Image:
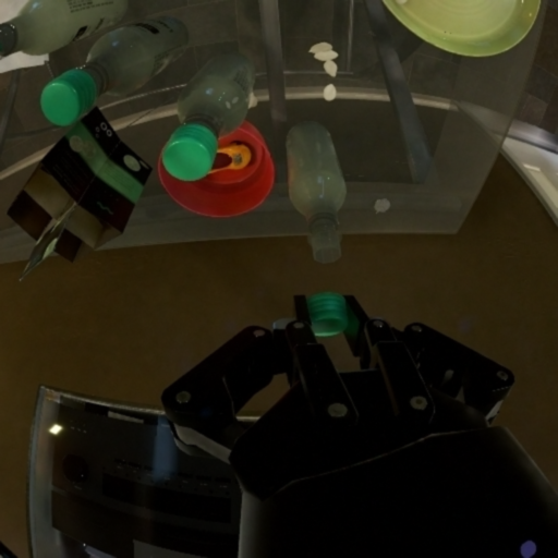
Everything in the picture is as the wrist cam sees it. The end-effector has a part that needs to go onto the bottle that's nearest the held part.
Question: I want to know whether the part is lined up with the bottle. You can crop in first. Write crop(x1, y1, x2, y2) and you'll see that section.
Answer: crop(230, 220, 370, 360)
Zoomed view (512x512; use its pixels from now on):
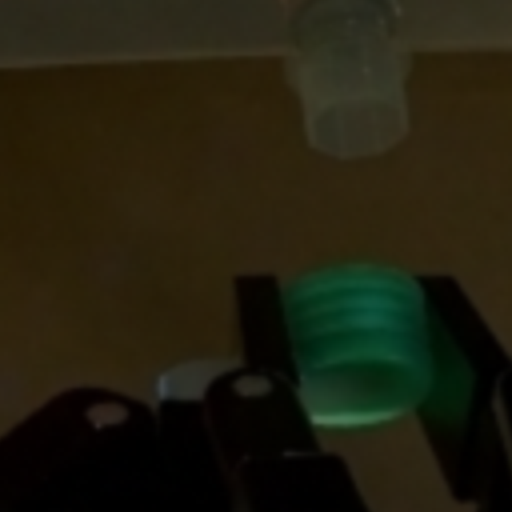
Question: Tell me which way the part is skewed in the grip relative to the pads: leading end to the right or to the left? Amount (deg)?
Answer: 1° left
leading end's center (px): [346, 303]
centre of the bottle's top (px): [357, 126]
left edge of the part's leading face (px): [269, 313]
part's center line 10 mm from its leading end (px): [352, 358]
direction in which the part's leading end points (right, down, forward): [-0.01, -0.82, 0.57]
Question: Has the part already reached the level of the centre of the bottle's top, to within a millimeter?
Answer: no
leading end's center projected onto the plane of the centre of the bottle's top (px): [327, 122]
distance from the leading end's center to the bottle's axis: 6.0 mm
